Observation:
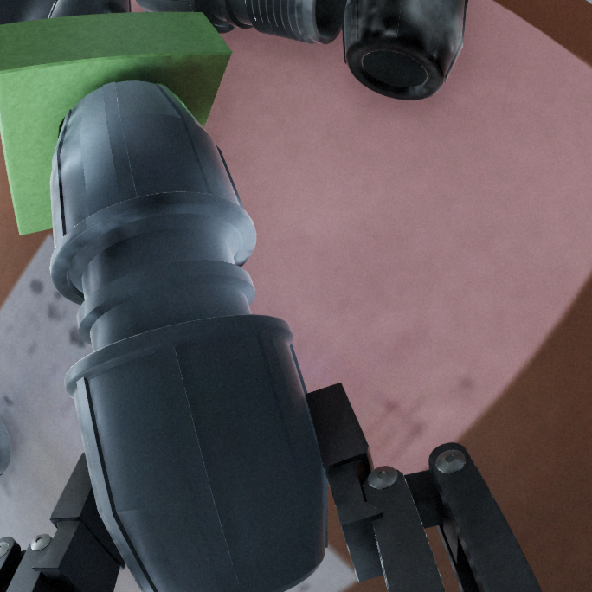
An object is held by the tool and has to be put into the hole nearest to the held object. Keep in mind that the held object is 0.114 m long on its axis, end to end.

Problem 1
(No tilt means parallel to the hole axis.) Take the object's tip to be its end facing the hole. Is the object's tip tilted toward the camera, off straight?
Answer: No.
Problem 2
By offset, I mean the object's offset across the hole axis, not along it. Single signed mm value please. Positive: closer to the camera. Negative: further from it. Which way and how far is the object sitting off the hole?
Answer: 9.7
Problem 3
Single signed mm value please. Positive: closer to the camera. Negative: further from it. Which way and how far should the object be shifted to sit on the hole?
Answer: -9.7
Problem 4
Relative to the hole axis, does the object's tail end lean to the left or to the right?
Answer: left
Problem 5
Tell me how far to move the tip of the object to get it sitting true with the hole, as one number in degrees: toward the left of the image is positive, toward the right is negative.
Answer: 6°
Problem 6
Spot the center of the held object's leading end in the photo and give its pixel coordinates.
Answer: (124, 126)
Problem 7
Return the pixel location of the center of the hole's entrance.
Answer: (123, 133)
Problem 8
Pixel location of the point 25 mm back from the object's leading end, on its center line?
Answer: (139, 193)
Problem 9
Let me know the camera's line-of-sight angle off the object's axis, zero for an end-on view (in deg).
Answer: 43
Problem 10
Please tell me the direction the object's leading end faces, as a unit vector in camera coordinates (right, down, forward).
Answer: [-0.24, -0.87, 0.42]
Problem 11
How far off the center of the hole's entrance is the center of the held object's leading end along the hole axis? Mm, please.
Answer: 6.2 mm
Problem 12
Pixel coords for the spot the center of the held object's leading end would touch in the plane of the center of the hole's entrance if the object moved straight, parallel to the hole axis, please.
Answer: (119, 112)
